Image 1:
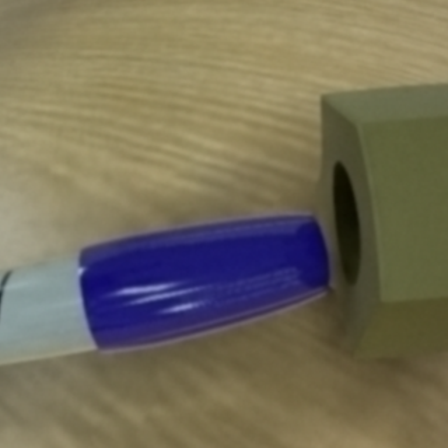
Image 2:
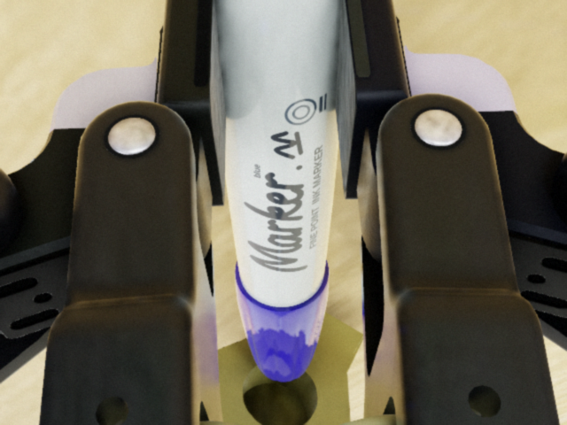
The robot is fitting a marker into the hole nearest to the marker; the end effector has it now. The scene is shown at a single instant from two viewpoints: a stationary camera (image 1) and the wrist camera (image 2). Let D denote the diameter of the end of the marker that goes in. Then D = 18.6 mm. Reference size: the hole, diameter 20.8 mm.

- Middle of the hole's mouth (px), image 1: [345, 223]
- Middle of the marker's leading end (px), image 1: [315, 253]
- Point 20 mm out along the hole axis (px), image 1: [238, 234]
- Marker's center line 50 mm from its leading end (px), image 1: [68, 304]
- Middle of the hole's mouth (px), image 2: [280, 393]
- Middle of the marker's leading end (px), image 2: [283, 356]
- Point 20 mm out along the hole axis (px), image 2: [294, 356]
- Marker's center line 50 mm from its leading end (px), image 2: [281, 255]
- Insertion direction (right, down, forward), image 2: [-0.17, 0.66, 0.73]
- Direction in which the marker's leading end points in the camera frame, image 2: [0.01, 0.60, 0.80]
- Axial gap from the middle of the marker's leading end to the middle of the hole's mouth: 5 mm
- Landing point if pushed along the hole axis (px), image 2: [280, 365]
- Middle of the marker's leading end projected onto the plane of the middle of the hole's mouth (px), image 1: [341, 251]

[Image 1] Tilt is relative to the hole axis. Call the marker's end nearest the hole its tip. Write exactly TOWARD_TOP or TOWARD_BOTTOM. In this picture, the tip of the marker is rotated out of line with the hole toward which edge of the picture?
TOWARD_TOP

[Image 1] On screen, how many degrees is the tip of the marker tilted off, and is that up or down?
6°, up

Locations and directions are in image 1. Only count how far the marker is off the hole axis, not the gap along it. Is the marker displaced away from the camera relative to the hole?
Yes

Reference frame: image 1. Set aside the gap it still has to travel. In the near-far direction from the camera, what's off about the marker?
It's too far from the camera.

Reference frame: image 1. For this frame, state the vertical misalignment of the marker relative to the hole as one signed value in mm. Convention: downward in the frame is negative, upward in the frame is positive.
-5 mm

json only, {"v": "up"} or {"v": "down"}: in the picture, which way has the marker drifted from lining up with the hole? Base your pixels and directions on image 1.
{"v": "down"}

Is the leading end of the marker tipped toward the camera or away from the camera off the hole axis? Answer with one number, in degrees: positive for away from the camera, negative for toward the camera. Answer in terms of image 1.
10
